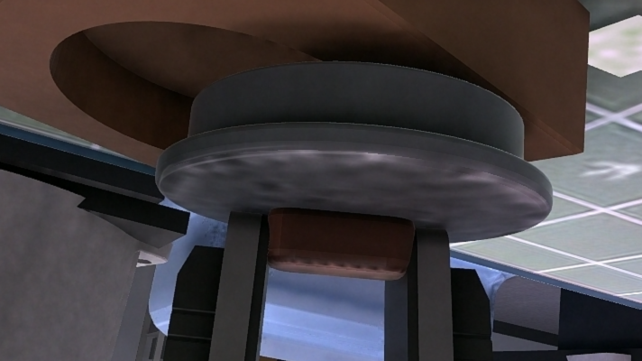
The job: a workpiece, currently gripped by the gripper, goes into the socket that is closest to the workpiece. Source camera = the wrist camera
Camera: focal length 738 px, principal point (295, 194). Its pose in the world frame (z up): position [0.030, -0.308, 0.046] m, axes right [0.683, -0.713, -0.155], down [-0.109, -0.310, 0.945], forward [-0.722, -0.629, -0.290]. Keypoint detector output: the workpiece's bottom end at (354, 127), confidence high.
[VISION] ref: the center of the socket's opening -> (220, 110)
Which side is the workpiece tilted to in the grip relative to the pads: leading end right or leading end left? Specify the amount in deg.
0 degrees
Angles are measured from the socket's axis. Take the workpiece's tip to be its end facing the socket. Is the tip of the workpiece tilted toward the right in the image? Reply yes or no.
no
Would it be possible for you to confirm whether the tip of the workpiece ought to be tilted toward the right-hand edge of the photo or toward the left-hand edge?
It ought to be tilted toward the right-hand edge.
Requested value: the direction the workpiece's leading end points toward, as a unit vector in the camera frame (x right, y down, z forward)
[0.09, -0.97, 0.23]
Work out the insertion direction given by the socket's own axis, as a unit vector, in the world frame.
[0.00, 0.00, -1.00]
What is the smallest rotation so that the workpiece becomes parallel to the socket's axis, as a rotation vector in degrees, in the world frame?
[-5, 0, 0]
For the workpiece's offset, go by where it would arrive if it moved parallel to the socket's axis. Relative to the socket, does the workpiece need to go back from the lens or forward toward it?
Back from the lens, 15.9 mm.
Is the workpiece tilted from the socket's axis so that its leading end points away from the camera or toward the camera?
toward
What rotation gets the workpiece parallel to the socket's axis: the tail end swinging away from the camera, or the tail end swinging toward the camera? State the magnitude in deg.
toward, 3 degrees
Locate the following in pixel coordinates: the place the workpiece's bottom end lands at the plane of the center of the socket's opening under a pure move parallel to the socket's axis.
(358, 97)
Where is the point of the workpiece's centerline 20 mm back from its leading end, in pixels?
(345, 250)
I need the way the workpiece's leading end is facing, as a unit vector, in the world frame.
[0.00, 0.09, -1.00]
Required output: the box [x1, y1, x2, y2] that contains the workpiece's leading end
[191, 60, 524, 171]
